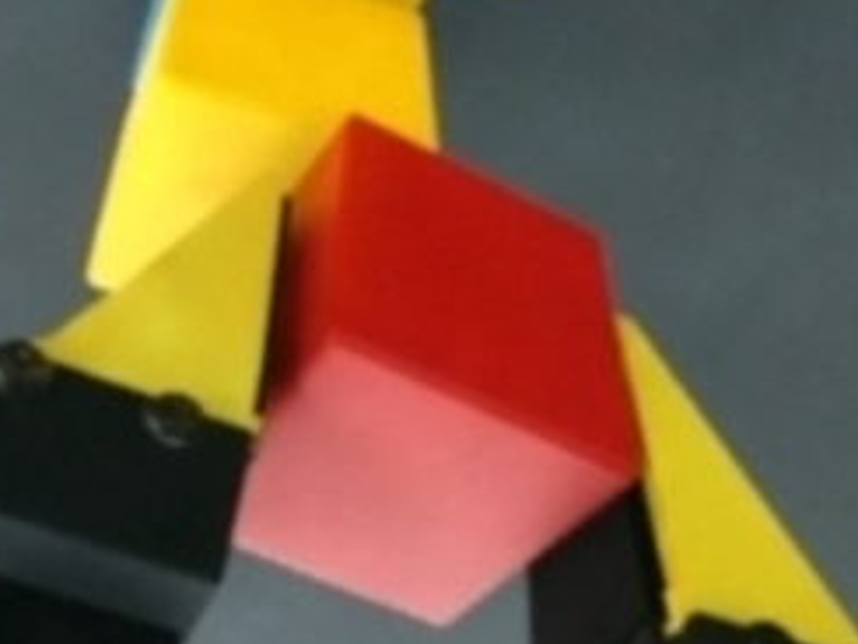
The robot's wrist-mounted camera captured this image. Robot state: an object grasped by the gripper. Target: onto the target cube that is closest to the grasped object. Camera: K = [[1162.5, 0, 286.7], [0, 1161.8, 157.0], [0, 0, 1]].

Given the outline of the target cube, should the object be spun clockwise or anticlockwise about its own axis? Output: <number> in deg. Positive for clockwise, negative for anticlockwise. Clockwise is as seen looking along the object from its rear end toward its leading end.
-10
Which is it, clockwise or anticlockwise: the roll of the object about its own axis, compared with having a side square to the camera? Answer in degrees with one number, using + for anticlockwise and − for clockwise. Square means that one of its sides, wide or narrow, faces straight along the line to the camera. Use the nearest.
-31
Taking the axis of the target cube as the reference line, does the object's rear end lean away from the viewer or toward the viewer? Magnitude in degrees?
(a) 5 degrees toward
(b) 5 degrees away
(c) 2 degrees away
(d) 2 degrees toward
c
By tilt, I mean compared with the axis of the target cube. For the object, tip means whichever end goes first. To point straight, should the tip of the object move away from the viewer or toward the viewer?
away
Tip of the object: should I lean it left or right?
Left.
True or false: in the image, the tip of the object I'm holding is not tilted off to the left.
True
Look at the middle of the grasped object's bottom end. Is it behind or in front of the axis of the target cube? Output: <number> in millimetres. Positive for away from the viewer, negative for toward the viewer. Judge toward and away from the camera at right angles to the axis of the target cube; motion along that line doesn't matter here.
3.3
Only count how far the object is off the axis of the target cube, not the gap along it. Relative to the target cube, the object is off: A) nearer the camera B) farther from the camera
B
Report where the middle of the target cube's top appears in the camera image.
(255, 226)
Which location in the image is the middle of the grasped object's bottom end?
(401, 262)
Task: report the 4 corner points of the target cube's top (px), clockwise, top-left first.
(155, 71), (444, 160), (338, 355), (83, 286)
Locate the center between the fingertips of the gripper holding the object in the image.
(402, 297)
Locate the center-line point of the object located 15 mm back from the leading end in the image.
(398, 369)
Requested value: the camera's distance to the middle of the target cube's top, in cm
12.3 cm
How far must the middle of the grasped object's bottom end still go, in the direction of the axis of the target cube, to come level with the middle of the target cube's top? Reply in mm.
1.7 mm
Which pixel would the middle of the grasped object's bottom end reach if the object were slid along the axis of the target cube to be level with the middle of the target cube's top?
(400, 251)
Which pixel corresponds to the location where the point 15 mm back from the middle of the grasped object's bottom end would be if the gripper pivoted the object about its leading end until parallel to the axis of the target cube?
(407, 367)
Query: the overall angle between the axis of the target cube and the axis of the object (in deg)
4 degrees
